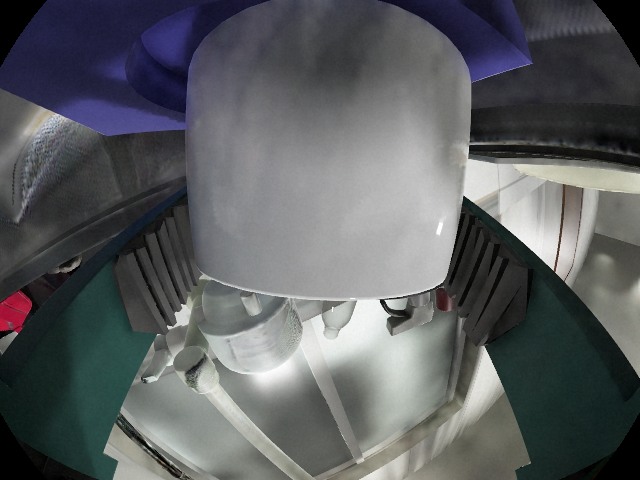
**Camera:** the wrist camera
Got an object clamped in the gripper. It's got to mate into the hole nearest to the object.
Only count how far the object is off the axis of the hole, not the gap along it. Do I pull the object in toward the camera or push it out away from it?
Push it out away from the camera, 7.6 mm.
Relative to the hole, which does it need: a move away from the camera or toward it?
away
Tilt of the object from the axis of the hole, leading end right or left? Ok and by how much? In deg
1 degree right
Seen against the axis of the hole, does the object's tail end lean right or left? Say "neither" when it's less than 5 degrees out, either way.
neither
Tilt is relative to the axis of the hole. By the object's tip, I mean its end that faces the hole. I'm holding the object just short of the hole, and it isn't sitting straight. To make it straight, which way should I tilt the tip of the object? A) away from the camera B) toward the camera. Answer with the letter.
B
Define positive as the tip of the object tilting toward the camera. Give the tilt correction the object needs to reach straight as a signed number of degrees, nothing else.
5
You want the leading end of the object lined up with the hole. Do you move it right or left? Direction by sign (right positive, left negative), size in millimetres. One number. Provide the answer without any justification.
-23.8
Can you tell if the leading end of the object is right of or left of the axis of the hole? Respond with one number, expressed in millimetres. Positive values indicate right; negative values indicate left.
23.8
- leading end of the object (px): (329, 95)
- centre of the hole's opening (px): (254, 85)
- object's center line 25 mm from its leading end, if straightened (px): (326, 175)
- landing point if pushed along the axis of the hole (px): (329, 79)
